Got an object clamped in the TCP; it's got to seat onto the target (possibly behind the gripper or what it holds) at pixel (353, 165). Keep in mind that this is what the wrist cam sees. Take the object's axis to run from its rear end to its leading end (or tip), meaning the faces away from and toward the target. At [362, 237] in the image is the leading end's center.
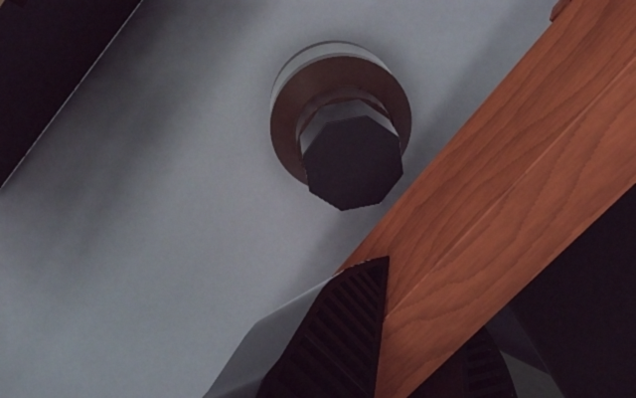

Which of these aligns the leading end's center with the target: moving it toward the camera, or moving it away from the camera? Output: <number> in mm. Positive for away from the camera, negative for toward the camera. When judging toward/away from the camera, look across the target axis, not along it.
-6.3
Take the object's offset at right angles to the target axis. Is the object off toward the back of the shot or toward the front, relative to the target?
Toward the back
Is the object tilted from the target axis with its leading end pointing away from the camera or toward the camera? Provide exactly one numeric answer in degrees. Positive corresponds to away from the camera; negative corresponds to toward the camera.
-10
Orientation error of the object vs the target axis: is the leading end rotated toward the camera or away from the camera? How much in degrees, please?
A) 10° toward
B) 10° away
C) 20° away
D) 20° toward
A
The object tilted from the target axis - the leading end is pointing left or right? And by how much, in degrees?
Left, 1°
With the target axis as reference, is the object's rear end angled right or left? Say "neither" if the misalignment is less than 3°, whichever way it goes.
neither
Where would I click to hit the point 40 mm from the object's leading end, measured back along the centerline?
[399, 353]
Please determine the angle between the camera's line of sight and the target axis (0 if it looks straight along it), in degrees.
23°
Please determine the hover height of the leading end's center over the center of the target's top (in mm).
32.8 mm
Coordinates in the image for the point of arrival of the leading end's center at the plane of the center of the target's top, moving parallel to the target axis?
[347, 186]
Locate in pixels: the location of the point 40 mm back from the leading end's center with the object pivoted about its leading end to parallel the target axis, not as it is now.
[389, 330]
